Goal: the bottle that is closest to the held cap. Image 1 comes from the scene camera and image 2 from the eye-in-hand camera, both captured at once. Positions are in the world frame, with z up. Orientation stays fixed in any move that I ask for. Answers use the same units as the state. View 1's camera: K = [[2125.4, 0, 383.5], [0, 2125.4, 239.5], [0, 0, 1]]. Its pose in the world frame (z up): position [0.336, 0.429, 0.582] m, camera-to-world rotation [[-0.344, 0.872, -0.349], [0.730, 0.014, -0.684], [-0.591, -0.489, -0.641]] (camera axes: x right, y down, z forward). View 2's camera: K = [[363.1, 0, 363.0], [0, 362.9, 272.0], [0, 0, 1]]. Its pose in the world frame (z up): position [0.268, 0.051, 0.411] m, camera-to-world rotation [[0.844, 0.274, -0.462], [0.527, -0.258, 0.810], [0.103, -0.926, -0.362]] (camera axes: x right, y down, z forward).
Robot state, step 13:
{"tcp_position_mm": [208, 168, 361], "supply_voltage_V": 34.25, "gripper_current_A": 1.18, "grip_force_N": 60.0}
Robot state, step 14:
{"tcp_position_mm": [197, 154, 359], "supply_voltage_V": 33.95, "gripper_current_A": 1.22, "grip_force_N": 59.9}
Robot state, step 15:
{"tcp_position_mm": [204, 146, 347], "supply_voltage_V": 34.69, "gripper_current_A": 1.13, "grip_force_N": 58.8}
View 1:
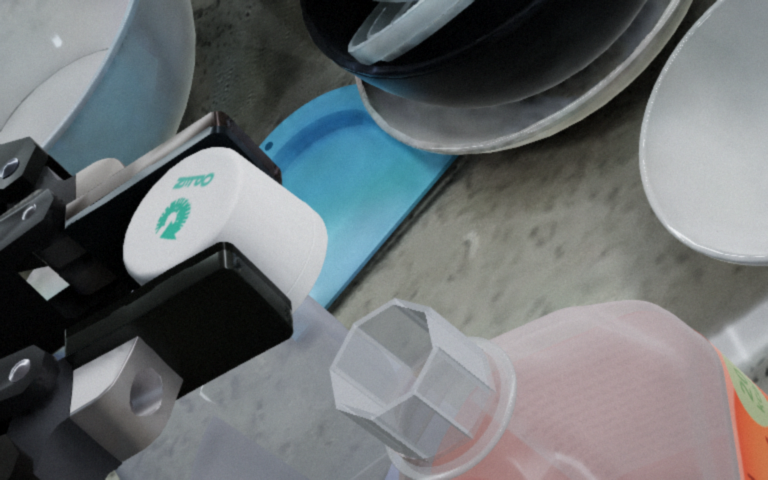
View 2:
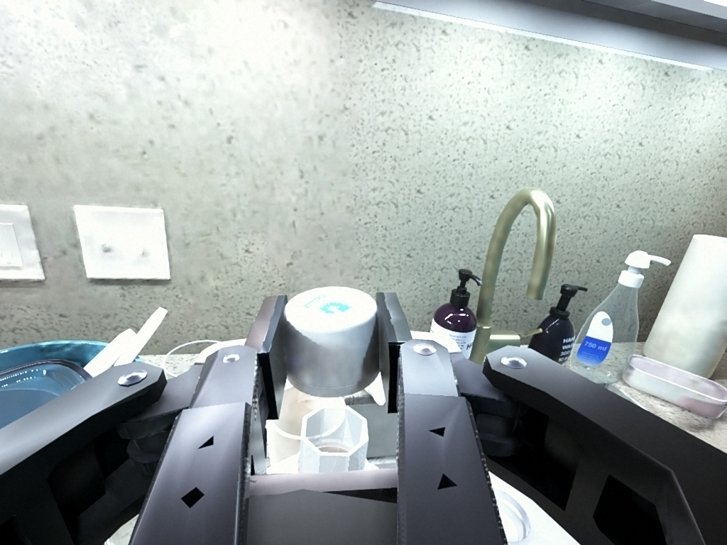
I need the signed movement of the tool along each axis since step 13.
[-4, -22, -14]
